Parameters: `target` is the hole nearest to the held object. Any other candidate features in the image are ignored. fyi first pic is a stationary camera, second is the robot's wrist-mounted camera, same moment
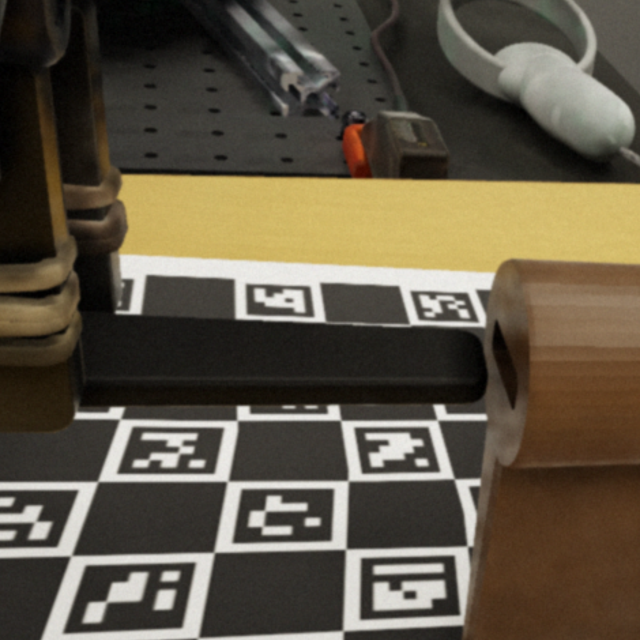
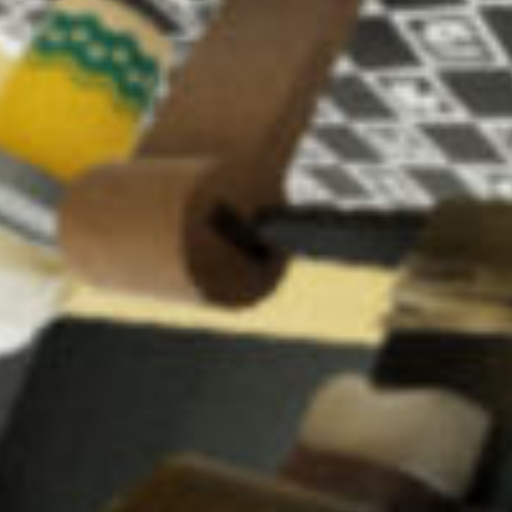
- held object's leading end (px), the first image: (485, 365)
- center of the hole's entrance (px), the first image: (504, 363)
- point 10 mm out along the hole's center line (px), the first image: (423, 362)
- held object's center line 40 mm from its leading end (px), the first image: (139, 357)
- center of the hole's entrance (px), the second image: (241, 234)
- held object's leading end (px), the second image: (268, 231)
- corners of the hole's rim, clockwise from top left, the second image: (217, 197), (275, 243), (263, 268), (204, 224)
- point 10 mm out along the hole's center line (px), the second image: (280, 236)
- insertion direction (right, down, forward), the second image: [-0.79, -0.08, 0.61]
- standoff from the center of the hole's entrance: 1.4 mm
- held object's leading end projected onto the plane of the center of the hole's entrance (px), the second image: (262, 231)
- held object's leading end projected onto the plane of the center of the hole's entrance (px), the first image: (495, 365)
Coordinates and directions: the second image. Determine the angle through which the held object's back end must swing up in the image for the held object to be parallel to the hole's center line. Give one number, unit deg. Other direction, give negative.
1
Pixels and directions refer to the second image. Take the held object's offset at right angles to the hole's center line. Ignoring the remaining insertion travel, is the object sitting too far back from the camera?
Yes.
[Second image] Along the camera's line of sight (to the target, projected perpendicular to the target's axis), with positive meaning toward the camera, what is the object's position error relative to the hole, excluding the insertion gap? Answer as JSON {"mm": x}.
{"mm": -4.9}
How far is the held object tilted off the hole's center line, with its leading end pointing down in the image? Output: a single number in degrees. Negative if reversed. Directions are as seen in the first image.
1
